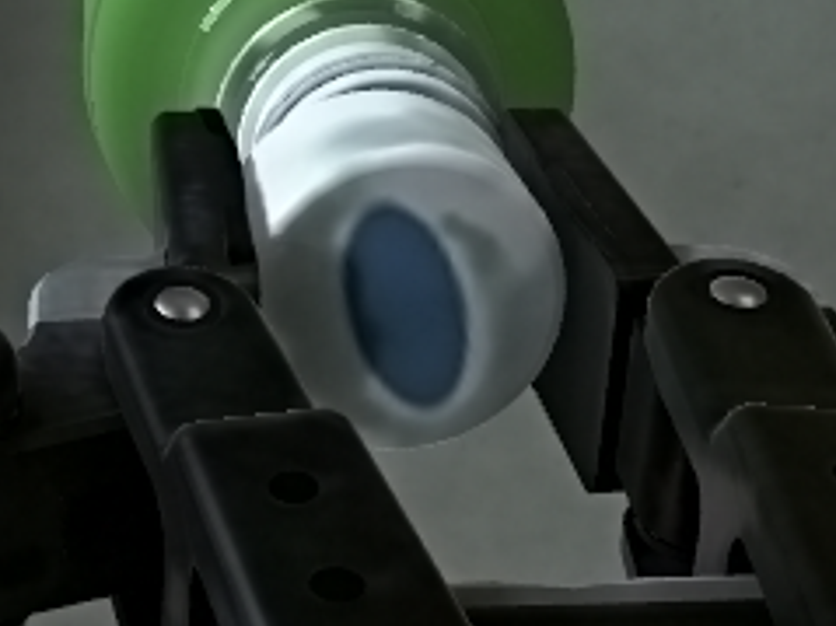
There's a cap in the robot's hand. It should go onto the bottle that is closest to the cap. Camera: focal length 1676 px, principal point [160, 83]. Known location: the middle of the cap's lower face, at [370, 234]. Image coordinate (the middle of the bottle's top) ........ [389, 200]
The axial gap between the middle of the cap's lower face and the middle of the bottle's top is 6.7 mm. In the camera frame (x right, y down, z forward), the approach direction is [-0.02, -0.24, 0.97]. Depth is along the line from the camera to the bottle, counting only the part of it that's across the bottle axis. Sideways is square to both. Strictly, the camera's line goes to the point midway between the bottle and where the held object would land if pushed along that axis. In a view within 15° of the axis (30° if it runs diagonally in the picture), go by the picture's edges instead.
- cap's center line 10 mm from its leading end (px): [390, 276]
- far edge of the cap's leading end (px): [428, 357]
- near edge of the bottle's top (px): [337, 89]
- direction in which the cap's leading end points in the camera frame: [-0.07, -0.30, 0.95]
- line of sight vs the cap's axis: 25°
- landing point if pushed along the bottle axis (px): [361, 213]
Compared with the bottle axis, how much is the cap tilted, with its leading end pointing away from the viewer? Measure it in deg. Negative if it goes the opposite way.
-4
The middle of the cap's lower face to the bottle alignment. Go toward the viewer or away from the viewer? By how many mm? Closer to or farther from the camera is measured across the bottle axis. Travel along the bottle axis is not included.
0.0 mm
